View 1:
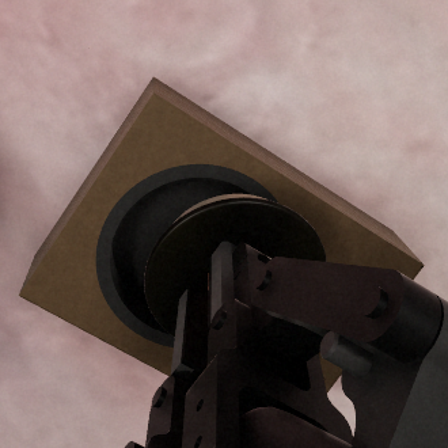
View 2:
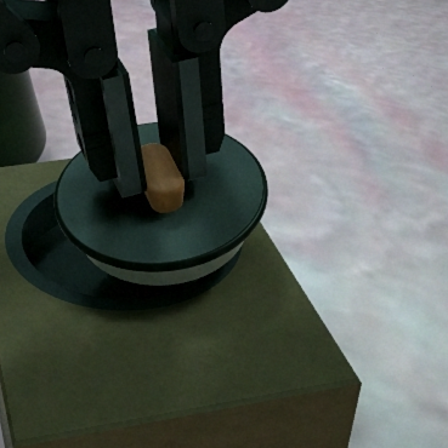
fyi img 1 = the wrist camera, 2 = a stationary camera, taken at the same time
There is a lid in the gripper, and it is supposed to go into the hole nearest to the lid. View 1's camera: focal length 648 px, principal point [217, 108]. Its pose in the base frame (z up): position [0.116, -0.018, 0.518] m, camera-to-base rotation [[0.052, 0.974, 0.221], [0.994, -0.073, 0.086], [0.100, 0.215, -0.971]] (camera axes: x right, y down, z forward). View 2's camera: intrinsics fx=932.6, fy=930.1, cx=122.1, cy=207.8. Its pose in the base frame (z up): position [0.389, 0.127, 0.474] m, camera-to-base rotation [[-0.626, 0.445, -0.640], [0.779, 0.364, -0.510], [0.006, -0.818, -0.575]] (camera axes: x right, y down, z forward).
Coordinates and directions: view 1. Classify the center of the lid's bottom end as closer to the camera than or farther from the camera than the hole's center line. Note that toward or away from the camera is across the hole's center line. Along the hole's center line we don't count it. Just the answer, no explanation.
Closer

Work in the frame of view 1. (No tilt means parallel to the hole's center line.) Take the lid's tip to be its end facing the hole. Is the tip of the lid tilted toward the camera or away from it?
toward

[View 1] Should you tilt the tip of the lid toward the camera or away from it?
away
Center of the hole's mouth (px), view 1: [196, 259]
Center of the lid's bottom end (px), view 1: [231, 255]
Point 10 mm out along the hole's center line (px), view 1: [199, 272]
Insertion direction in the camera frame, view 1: [-0.10, -0.22, 0.97]
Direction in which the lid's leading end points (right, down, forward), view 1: [-0.12, -0.39, 0.91]
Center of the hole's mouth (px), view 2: [123, 232]
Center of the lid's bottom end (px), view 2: [162, 222]
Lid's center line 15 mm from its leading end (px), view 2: [159, 183]
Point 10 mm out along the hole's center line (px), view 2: [123, 204]
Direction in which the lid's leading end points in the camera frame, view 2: [0.09, 0.72, 0.69]
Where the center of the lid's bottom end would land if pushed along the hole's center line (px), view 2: [161, 241]
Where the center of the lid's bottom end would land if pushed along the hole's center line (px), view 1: [228, 247]

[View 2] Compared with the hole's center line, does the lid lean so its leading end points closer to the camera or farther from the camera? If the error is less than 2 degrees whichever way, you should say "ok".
Farther

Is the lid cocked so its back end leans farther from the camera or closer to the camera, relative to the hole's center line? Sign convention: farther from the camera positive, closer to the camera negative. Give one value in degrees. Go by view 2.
-9
